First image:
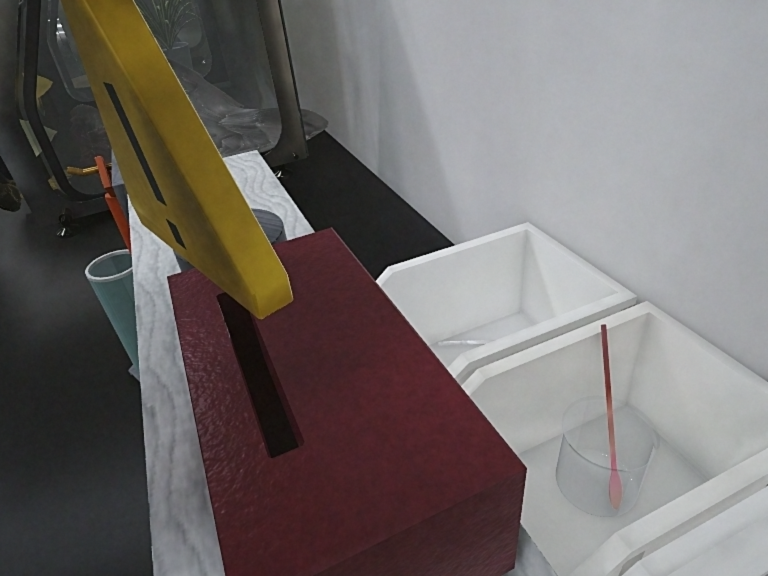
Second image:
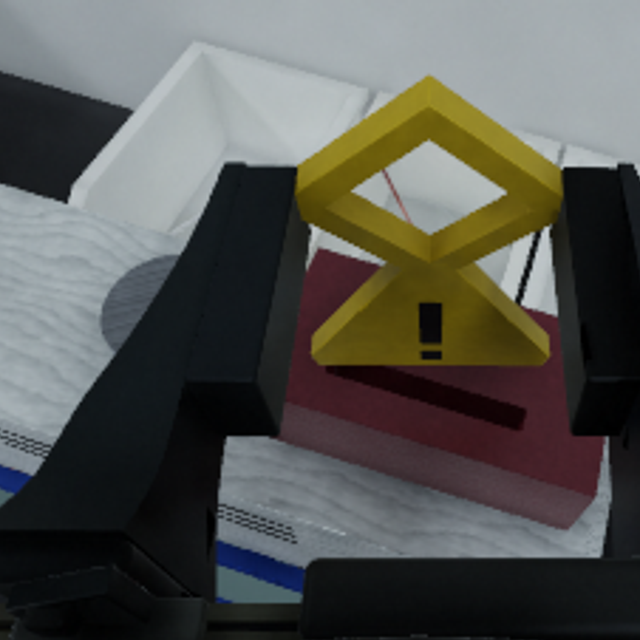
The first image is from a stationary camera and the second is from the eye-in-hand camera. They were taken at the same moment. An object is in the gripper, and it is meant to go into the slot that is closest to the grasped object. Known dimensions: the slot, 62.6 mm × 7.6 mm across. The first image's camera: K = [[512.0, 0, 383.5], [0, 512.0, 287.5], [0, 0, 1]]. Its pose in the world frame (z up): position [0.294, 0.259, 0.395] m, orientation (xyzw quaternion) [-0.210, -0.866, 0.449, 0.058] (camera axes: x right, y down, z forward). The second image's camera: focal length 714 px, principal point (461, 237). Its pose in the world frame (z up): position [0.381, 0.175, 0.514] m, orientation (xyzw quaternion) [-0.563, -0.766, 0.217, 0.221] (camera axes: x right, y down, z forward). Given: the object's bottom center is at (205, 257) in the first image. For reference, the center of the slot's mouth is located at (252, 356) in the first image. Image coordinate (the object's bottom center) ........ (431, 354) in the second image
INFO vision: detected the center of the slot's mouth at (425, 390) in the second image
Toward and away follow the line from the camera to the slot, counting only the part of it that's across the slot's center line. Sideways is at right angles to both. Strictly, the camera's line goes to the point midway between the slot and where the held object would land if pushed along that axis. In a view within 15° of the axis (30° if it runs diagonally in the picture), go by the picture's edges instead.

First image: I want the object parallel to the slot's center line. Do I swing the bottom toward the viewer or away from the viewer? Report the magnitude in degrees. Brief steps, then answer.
If it were straight, the object would be seen about 61° from end-on
It's seen about 64° from end-on
Its back end leans 64 - 61 = 3° away from the viewer, so its bottom points toward the viewer
So: away, 3 degrees
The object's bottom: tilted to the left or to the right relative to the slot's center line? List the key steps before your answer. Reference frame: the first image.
Bottom at (205, 257)
30 mm back along its center line: (143, 112)
If it were straight, that would be at (154, 112)
The difference has a component of 11.0 px to the left
At about 6.08 px/mm, that's 11.0 / 6.08 = 1.8 mm
Its back end leans asin(1.8 / 30) = 3° that way, so its bottom points to the right
So: right
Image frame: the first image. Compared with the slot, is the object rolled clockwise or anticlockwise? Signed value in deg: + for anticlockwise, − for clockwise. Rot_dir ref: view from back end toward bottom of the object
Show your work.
Across its bottom, its midline runs from (190, 264) to (220, 249)
Matched to the slot, that would run from (188, 262) to (222, 251)
So it's rolled about 16° anticlockwise
So: 16
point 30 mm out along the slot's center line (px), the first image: (218, 253)
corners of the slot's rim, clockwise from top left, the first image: (215, 295), (241, 287), (305, 444), (269, 459)
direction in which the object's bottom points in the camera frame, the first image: [0.16, 0.81, 0.57]
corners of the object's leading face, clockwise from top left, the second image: (319, 341), (542, 342), (544, 366), (316, 365)
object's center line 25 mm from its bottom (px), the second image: (430, 311)
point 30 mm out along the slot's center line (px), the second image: (431, 345)
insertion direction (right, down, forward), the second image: [-0.09, 0.58, 0.81]
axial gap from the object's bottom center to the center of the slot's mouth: 30.4 mm
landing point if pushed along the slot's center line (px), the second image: (425, 399)
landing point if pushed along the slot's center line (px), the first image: (242, 362)
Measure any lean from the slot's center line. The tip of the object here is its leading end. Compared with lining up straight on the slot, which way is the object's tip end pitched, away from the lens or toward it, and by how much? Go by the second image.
Away from the lens, 3°
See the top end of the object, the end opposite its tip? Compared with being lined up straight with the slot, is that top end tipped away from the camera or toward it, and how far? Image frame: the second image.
Toward the camera, 3 degrees.
